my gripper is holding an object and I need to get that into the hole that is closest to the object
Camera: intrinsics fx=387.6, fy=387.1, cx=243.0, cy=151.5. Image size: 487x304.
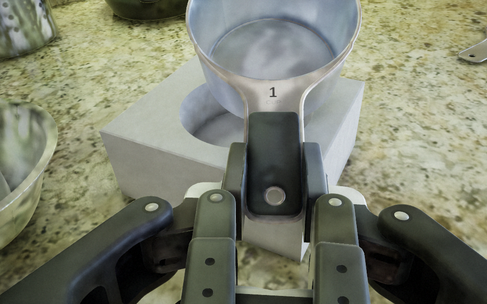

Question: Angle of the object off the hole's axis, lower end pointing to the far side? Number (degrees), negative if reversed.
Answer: +24.8
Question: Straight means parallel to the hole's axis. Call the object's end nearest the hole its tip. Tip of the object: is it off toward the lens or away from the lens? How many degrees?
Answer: Away from the lens, 24.8°
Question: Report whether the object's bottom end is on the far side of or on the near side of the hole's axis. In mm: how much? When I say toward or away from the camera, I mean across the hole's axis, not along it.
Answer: far side, 7 mm
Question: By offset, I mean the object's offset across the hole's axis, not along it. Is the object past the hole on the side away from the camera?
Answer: Yes
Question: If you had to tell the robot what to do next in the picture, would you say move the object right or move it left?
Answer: I'd say move it left.
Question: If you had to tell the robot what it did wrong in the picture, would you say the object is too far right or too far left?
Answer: I'd say it's too far right.
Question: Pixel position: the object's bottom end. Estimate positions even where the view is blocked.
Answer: (271, 67)
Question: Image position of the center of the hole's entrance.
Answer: (246, 105)
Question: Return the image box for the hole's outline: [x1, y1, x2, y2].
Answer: [179, 73, 313, 148]
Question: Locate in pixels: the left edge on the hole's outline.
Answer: (179, 108)
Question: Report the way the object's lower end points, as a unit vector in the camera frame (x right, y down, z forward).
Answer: [0.05, 0.43, 0.90]
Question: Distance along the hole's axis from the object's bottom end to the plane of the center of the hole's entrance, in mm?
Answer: 22 mm
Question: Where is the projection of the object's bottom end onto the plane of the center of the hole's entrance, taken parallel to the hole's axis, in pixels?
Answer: (271, 98)
